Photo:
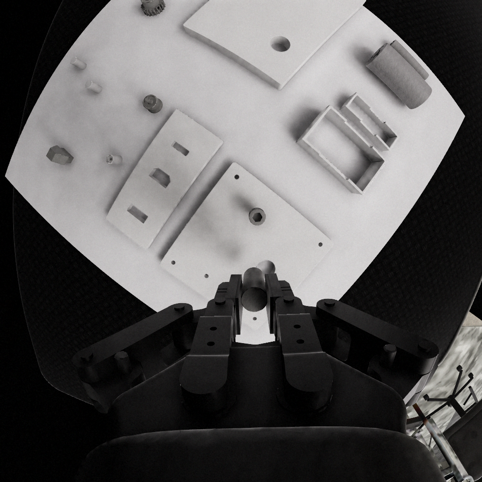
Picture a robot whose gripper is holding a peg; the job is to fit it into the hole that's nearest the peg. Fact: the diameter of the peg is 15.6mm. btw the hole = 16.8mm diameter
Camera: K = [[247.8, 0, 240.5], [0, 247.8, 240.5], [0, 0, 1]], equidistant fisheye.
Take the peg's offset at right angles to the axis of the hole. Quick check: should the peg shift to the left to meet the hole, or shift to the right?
It should shift to the right.

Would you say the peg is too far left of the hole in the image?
Yes

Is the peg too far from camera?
No

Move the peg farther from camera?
Yes

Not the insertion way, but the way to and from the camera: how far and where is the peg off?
4.3 mm too close to the camera

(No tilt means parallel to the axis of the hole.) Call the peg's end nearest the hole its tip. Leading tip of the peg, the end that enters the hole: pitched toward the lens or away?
Away
